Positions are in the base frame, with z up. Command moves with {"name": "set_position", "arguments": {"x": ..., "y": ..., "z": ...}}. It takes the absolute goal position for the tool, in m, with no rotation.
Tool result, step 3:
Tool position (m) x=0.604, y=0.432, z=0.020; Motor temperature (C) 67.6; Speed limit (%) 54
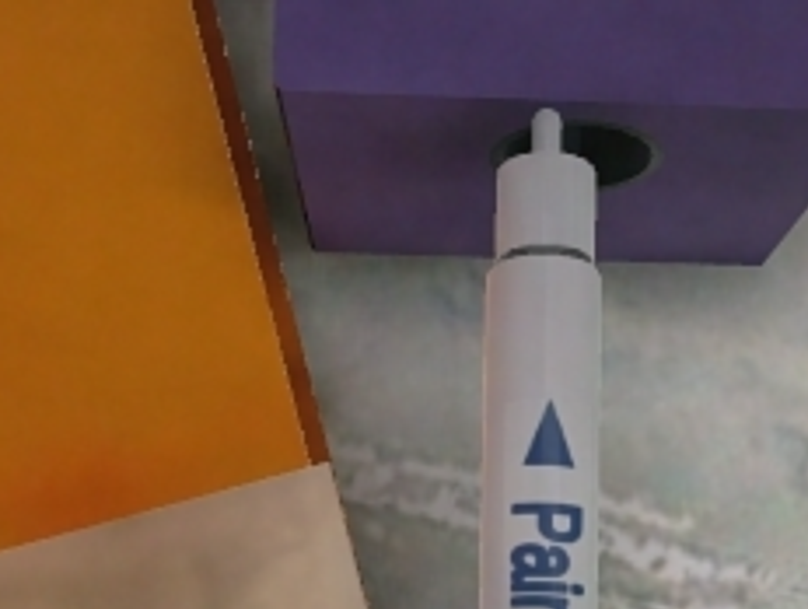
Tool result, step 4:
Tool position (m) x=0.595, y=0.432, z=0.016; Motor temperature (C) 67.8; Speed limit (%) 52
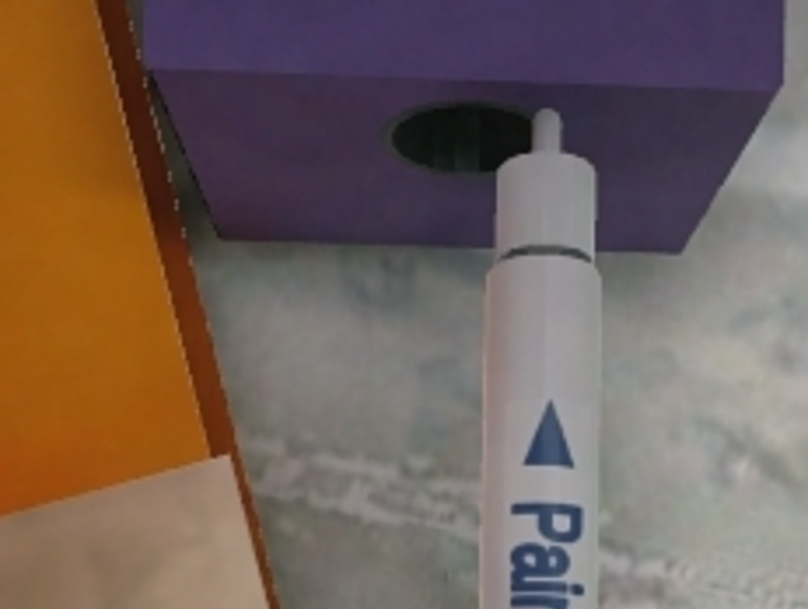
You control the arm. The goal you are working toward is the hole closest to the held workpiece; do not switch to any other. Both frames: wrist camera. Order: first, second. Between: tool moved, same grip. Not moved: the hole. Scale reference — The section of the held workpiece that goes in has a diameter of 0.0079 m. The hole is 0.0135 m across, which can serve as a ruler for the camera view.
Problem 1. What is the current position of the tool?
x=0.595, y=0.432, z=0.016
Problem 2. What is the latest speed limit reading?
52%
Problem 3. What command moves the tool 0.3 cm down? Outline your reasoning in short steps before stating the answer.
Now at x=0.595, y=0.432, z=0.016
Move by x=0.000, y=0.000, z=-0.003
x: 0.595 + 0.000 = 0.595
y: 0.432 + 0.000 = 0.432
z: 0.016 - 0.003 = 0.013
=> {"name": "set_position", "arguments": {"x": 0.595, "y": 0.432, "z": 0.013}}
